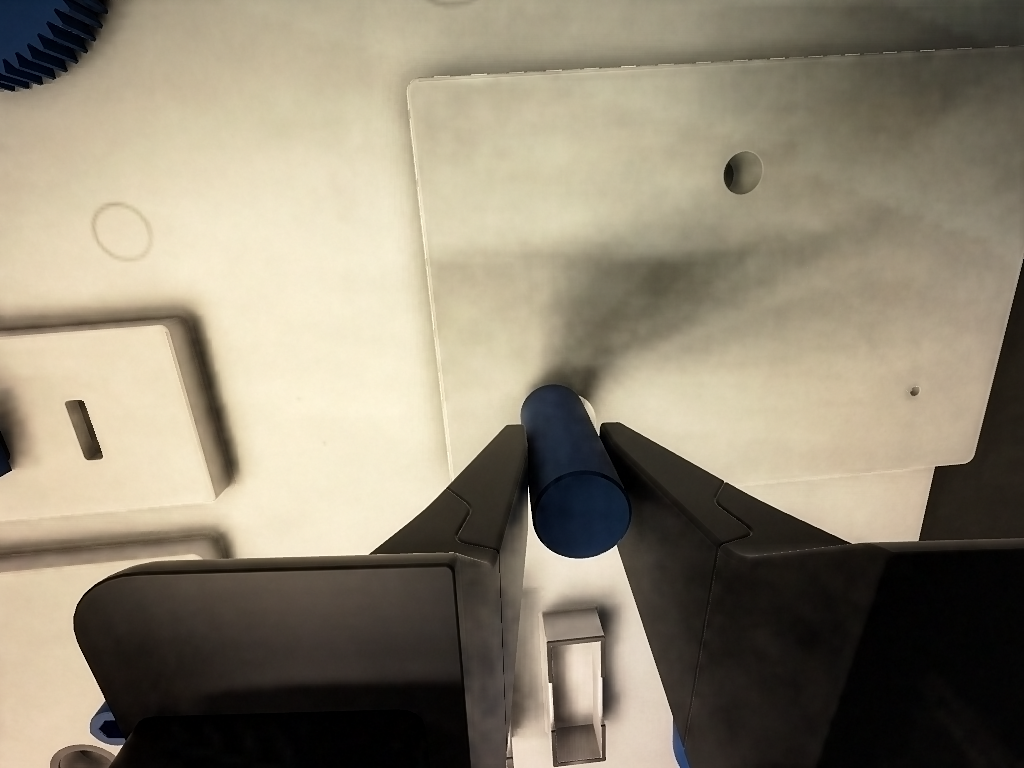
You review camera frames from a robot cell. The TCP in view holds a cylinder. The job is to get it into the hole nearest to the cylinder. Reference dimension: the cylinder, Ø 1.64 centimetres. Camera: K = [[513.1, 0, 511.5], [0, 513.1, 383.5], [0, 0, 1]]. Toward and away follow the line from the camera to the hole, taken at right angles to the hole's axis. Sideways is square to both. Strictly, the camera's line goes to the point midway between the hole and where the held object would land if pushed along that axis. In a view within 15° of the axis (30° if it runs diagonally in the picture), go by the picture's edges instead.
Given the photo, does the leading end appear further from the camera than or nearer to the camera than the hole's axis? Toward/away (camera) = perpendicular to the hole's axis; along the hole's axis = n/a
Nearer

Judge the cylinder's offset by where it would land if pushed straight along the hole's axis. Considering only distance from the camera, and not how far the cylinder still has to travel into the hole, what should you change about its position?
Move it farther from the camera

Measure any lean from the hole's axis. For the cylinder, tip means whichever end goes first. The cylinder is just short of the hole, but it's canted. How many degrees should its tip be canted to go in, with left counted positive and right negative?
+2°

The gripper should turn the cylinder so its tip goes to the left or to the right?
So the tip goes to the left.

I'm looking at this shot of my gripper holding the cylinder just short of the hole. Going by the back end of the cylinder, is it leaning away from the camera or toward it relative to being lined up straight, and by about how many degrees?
Toward the camera, 3°

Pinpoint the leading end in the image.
[552, 414]

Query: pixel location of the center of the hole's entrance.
[563, 423]

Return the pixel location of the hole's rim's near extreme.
[552, 395]

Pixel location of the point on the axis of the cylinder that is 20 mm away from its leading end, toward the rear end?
[561, 446]

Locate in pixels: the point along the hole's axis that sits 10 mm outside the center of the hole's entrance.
[570, 439]

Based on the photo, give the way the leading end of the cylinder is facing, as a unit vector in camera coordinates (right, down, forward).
[-0.02, -0.29, 0.96]

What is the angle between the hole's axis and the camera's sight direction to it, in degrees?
25

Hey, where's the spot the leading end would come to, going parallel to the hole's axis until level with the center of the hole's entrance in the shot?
[550, 410]

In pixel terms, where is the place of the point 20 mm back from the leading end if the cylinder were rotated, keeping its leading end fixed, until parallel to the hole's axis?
[565, 448]
